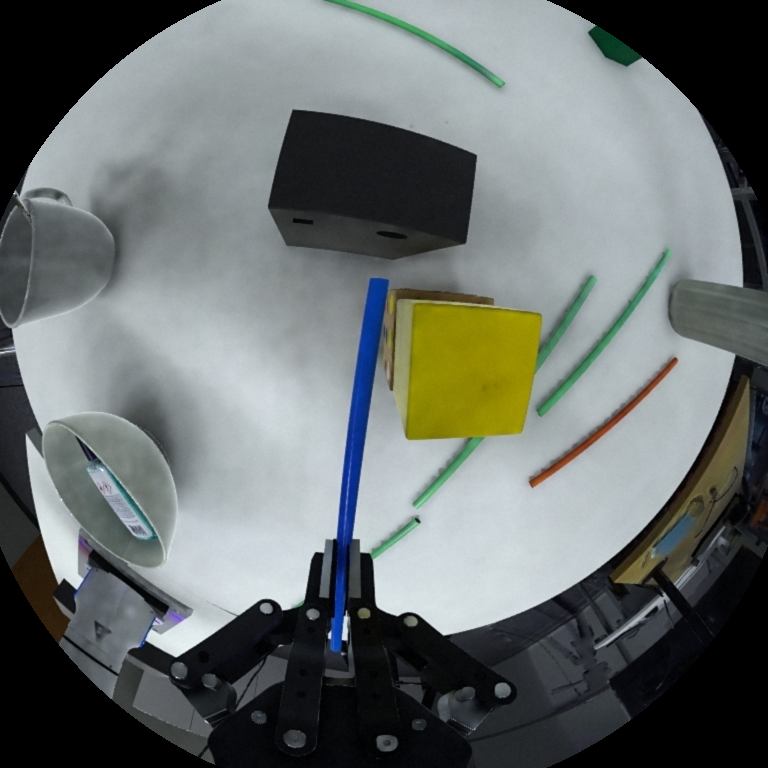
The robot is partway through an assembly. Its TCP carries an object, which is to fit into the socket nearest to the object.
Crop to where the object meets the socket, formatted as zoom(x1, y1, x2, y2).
zoom(330, 190, 500, 360)
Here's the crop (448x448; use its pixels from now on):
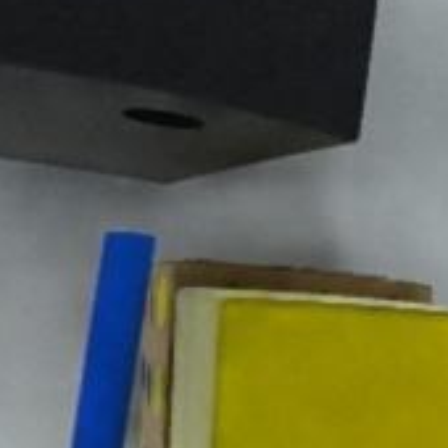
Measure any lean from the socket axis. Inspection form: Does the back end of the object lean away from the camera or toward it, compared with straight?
The back end leans 8.0° toward the camera.
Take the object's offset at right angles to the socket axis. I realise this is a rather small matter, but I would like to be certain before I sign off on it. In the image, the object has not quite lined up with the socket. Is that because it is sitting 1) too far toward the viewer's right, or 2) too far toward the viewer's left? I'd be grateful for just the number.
2
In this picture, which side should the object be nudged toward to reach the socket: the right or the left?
It should be nudged toward the right.
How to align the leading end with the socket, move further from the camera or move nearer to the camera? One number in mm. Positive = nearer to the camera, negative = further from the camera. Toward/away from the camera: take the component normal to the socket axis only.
2.1
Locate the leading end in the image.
[130, 235]
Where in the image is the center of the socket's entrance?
[163, 119]
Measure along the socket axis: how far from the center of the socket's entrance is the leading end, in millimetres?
18.5 mm
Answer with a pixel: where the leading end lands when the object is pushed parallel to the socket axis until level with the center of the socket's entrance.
[148, 119]
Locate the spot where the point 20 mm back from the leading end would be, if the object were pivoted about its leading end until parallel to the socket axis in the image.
[111, 362]
